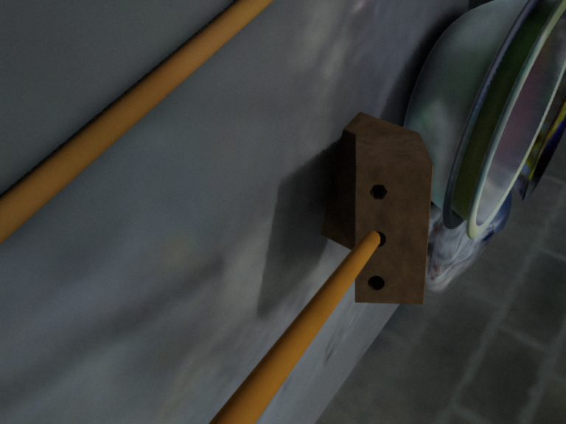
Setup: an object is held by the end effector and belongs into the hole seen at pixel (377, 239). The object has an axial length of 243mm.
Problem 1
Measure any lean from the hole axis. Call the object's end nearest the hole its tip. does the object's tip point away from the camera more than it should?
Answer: yes

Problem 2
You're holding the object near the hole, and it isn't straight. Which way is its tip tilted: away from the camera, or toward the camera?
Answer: away

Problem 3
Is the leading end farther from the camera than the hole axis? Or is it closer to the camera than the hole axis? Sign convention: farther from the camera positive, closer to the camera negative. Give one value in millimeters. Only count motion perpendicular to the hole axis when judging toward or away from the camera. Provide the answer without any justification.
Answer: -18.7

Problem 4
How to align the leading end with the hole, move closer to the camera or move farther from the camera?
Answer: Farther

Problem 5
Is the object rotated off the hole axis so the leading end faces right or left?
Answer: Right

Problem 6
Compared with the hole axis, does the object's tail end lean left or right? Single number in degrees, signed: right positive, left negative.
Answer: -17

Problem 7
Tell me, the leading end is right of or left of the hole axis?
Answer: Left

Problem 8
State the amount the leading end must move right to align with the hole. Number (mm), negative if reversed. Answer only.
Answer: 1.5
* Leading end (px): (373, 237)
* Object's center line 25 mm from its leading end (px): (353, 263)
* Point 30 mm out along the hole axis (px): (380, 273)
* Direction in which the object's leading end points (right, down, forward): [0.42, -0.31, 0.85]
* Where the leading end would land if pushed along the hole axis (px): (370, 201)
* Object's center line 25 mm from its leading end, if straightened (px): (375, 270)
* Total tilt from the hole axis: 18°
